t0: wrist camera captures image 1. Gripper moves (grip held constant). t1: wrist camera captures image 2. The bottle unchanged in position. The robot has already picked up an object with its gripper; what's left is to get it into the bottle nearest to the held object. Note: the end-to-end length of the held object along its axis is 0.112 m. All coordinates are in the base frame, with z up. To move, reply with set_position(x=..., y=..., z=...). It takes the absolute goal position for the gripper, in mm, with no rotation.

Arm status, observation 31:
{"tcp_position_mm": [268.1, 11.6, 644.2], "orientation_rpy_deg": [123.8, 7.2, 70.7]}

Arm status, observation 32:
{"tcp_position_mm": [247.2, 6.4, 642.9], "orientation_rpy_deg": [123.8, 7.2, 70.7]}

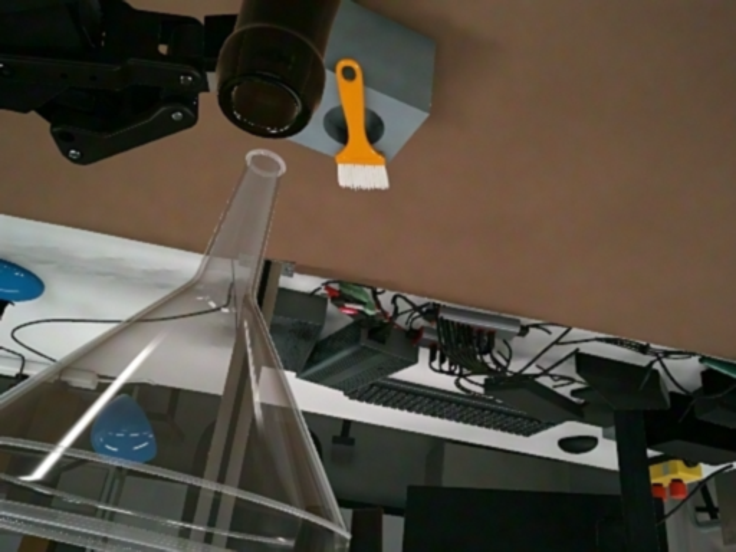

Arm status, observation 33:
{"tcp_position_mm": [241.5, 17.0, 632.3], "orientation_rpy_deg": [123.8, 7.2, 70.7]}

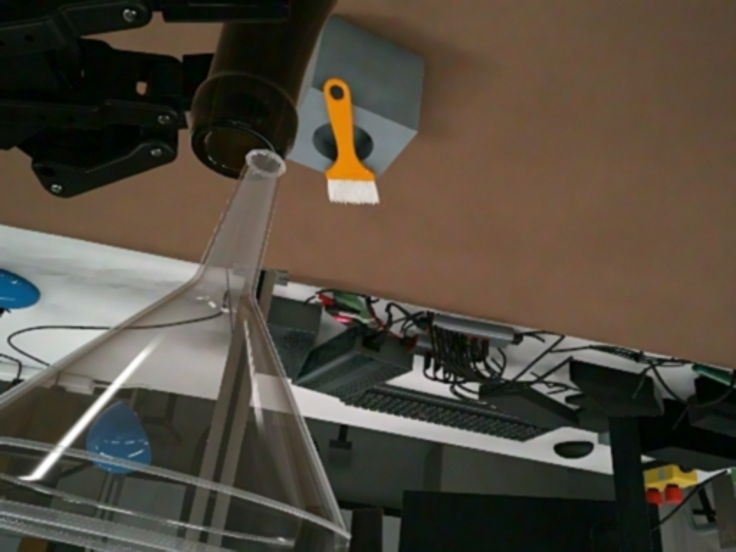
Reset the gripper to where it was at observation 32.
set_position(x=247.2, y=6.4, z=642.9)
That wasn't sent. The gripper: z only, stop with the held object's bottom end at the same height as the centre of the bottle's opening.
set_position(x=241.5, y=17.0, z=630.7)
